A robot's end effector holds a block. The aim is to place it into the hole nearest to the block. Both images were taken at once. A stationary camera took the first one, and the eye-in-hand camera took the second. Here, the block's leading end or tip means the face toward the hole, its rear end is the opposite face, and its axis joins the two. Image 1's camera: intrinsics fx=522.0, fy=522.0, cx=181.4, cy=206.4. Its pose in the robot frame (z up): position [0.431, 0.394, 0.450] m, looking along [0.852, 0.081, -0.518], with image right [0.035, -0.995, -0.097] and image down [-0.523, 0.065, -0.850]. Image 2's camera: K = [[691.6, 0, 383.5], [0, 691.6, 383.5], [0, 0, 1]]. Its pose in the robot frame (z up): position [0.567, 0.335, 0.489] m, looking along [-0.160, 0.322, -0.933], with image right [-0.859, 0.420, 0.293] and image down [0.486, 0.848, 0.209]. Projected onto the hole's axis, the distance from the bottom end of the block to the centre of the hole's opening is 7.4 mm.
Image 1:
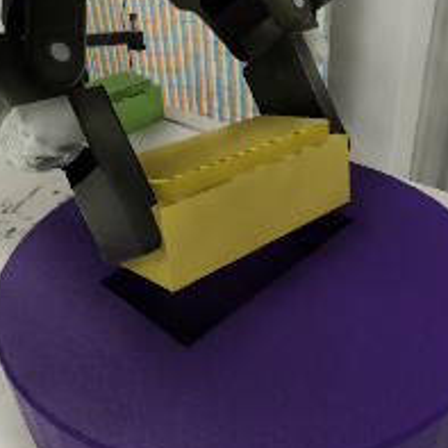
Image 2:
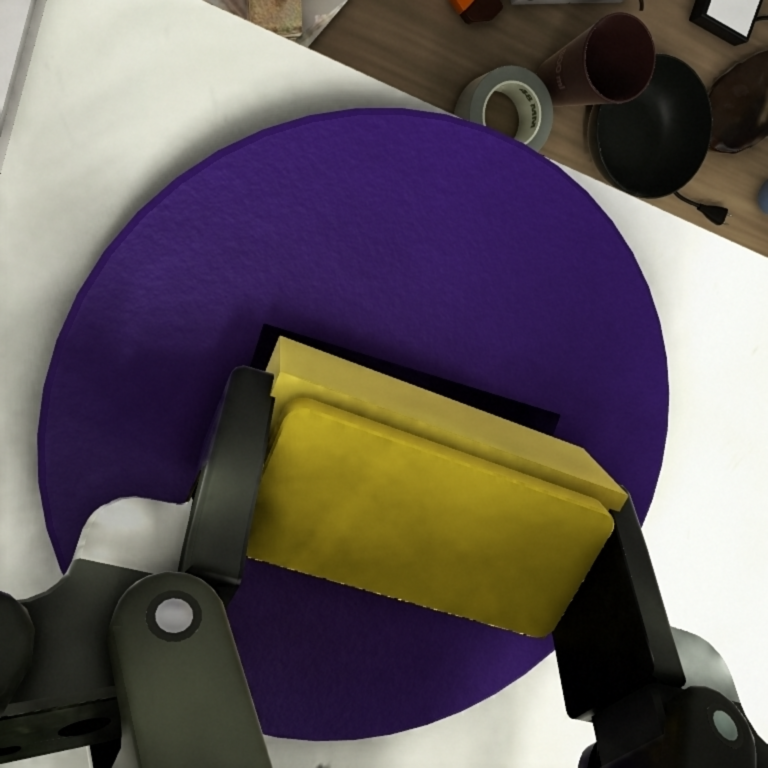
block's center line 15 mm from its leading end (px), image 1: (223, 174)
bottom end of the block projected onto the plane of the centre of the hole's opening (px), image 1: (231, 248)
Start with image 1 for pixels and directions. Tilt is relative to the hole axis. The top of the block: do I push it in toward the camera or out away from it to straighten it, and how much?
In toward the camera, 11 degrees
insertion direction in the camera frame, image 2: [-0.29, -0.21, 0.93]
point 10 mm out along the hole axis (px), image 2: (412, 469)
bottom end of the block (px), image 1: (229, 226)
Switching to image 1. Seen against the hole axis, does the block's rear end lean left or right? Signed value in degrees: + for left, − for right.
3
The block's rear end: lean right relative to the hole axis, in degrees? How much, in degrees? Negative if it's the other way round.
-3
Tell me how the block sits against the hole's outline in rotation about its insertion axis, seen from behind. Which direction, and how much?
Clockwise, 3 degrees
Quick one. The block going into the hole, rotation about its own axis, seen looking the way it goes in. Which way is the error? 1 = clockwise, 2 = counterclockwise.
1
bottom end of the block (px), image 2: (406, 467)
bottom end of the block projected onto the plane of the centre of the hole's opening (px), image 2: (394, 455)
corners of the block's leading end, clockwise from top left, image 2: (279, 335), (583, 448), (511, 577), (218, 488)
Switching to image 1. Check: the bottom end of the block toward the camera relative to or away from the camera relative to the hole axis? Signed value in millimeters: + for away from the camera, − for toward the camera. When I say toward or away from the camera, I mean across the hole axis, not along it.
0.5
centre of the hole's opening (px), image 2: (396, 453)
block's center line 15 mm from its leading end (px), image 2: (421, 507)
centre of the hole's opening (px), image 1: (232, 249)
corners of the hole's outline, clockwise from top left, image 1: (98, 281), (261, 184), (354, 220), (186, 348)
